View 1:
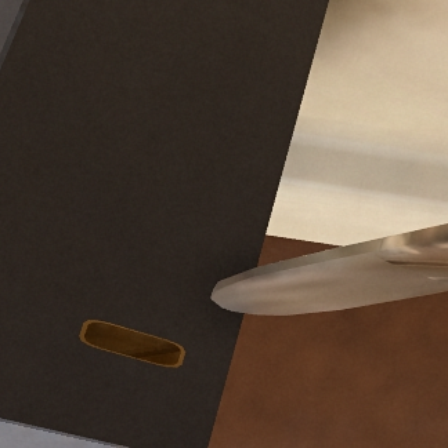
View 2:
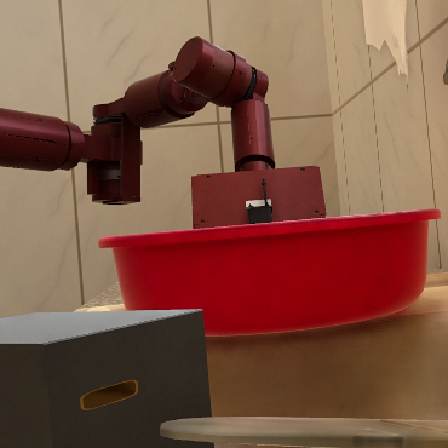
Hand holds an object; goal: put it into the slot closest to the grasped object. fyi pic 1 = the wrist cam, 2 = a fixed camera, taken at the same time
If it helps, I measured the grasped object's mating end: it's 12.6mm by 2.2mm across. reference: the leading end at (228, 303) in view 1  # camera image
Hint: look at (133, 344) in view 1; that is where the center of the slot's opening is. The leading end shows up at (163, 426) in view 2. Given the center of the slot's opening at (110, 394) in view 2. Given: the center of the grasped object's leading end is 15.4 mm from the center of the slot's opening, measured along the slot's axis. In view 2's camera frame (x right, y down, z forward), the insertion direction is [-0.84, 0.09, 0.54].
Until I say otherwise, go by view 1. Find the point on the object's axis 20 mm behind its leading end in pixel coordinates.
(316, 285)

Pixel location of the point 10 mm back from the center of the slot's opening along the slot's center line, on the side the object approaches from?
(175, 337)

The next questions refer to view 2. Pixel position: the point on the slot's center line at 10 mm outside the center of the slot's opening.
(149, 396)

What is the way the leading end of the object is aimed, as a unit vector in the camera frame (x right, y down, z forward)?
[-0.87, 0.11, 0.49]

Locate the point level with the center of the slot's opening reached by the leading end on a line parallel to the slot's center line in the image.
(101, 422)

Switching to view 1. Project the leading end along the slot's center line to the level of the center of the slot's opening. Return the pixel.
(163, 315)

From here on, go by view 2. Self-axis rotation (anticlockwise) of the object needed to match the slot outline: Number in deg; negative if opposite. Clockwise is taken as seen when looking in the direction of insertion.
+1.1

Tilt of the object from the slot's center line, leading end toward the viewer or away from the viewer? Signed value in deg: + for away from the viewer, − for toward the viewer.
-2.8

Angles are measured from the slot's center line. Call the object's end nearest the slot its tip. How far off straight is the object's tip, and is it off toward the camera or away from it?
2.8°, toward the camera

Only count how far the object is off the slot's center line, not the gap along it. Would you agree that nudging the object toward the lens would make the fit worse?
Yes

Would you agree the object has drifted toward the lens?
Yes

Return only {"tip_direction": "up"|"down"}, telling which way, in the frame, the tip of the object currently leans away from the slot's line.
{"tip_direction": "down"}

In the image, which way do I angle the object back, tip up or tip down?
Tip up

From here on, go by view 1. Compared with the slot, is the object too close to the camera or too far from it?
Too far

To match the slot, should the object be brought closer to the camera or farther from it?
Closer
